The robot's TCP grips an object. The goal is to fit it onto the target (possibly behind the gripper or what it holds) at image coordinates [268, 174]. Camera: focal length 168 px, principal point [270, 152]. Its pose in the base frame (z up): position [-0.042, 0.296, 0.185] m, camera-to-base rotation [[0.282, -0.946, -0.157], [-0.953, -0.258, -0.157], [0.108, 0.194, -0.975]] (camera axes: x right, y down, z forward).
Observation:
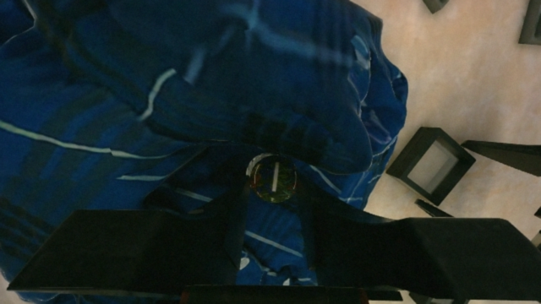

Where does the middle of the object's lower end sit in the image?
[274, 178]
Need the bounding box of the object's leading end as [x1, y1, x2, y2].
[250, 155, 299, 201]
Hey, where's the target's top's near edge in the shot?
[261, 154]
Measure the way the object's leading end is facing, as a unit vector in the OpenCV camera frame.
[0.02, -0.20, 0.98]
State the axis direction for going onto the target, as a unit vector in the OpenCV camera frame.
[-0.11, -0.19, 0.98]
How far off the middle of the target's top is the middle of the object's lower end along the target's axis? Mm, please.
Can't tell exactly from this far: roughly 4 to 21 mm. A closer look would help.
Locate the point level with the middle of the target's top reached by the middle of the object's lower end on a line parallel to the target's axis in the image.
[273, 174]
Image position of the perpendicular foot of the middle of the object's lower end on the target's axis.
[269, 179]
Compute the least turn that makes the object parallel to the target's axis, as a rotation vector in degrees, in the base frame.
[7, 2, 0]
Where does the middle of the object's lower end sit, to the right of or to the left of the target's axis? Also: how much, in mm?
5 mm right
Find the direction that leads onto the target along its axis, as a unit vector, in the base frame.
[0.00, 0.00, -1.00]
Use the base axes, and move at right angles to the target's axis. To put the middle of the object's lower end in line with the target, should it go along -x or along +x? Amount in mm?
1 mm -x
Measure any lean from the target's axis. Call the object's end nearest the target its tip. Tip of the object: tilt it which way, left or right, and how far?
7.3° to the left
